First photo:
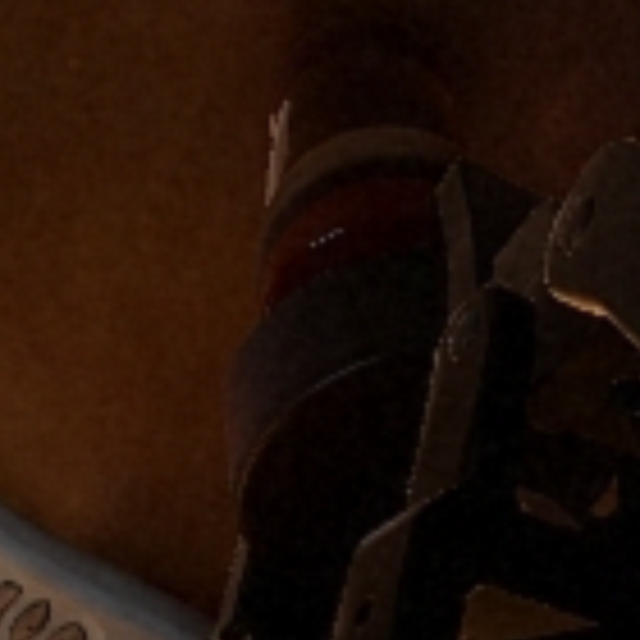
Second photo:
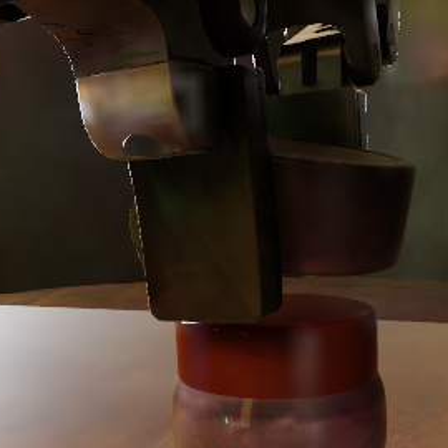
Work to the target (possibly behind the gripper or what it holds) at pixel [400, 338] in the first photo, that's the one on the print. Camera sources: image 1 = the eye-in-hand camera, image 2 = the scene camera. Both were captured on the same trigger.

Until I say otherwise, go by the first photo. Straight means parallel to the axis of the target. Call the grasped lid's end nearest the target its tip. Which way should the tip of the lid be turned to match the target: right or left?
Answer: Right

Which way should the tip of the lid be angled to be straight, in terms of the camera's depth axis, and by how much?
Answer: Away from the camera, 10°
